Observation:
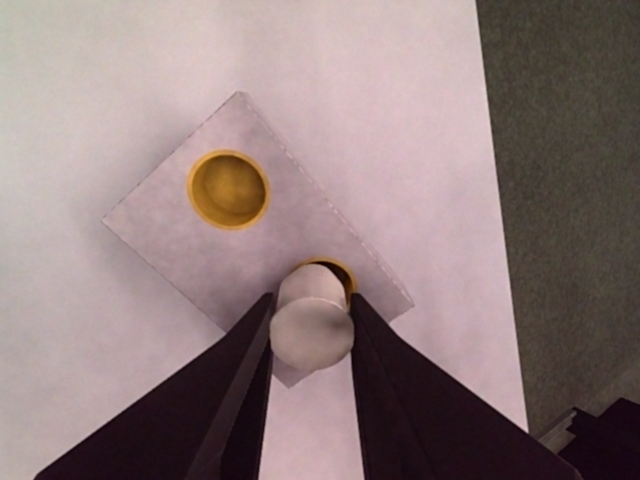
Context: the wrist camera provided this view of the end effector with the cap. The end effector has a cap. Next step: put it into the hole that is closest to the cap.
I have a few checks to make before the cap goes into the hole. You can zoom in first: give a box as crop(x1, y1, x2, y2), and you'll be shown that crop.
crop(250, 240, 390, 380)
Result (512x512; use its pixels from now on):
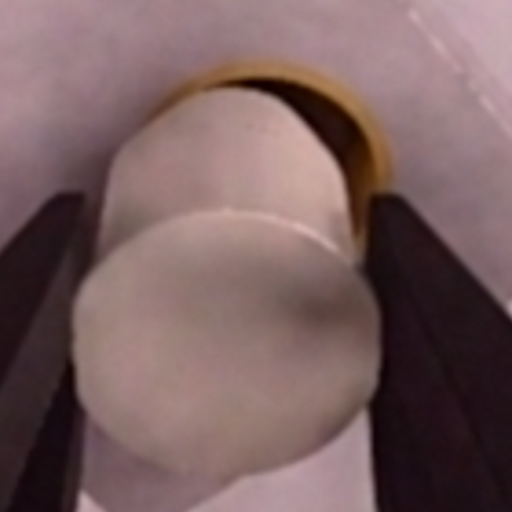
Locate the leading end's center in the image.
(226, 195)
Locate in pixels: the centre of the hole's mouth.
(259, 183)
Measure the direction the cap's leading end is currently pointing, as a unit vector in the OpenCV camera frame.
[-0.02, -0.36, 0.93]
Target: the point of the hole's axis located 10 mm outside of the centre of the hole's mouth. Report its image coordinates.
(262, 235)
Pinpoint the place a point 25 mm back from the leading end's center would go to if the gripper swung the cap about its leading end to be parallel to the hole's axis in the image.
(227, 347)
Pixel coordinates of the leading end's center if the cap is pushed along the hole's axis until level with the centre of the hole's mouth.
(226, 183)
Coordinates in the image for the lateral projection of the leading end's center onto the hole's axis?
(260, 195)
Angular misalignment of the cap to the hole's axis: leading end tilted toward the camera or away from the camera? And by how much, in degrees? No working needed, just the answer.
away, 1°
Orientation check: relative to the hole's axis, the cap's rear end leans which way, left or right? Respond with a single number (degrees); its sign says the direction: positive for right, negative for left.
0
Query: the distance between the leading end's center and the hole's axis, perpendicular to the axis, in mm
4 mm
